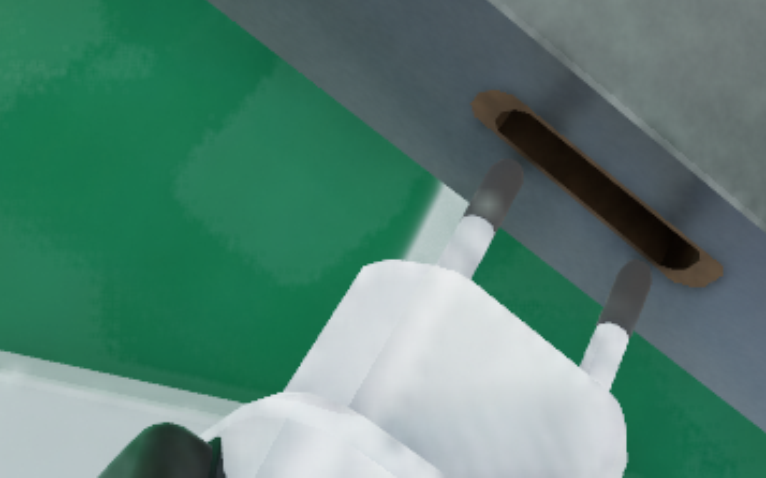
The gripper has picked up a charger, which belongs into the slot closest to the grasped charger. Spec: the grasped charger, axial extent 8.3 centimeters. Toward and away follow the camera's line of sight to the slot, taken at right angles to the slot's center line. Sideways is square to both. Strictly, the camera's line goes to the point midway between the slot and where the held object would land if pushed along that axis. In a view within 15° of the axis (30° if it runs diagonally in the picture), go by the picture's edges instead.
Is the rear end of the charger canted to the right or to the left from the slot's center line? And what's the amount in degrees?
right, 5.3 degrees
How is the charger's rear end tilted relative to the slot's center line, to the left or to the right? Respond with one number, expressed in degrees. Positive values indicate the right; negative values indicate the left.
5.3
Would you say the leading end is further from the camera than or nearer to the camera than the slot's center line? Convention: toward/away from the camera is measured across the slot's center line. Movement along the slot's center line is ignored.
further
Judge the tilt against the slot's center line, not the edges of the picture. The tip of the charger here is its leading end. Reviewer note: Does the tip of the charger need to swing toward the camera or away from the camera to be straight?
The tip needs to swing 15.8° toward the camera.
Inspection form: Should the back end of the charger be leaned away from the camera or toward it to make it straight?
The back end should be leaned 15.8° away from the camera.
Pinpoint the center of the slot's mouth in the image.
[599, 192]
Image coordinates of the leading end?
[577, 215]
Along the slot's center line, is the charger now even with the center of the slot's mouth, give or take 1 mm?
yes
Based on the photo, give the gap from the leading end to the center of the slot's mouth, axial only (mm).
1 mm
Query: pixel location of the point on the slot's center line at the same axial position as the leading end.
[596, 196]
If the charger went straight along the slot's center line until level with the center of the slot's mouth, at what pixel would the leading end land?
[580, 211]
